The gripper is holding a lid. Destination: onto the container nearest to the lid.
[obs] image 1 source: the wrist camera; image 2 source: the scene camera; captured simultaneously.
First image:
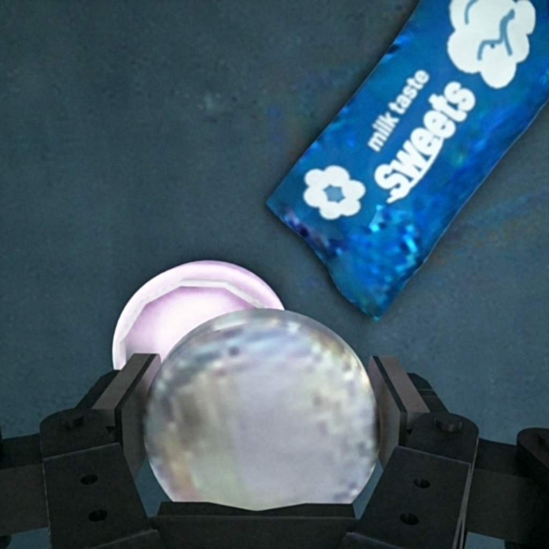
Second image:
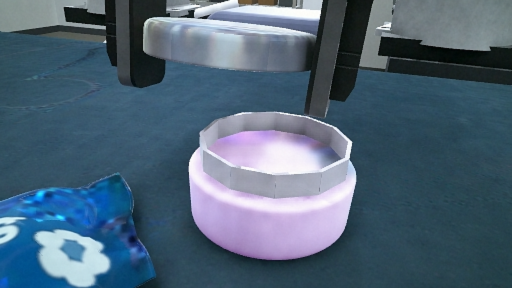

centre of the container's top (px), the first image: [200, 366]
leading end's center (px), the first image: [262, 416]
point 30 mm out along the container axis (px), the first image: [187, 400]
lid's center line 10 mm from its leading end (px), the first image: [261, 436]
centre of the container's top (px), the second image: [275, 137]
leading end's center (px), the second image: [231, 57]
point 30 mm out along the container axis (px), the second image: [282, 51]
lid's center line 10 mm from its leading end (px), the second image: [234, 28]
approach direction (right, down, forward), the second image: [-0.05, 0.91, 0.42]
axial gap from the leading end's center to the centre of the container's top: 25.1 mm
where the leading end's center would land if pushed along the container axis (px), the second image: [230, 123]
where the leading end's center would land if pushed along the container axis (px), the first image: [261, 385]
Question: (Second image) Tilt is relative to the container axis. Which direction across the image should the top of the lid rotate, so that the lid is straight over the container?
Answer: Left
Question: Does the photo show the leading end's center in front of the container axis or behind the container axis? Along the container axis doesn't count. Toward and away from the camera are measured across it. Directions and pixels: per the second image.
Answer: behind
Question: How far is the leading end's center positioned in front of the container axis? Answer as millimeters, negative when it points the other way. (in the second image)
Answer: -10.9
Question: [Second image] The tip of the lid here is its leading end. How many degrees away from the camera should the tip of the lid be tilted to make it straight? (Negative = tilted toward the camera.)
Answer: 5.4°
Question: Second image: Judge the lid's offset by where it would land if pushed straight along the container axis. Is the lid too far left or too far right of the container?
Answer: left
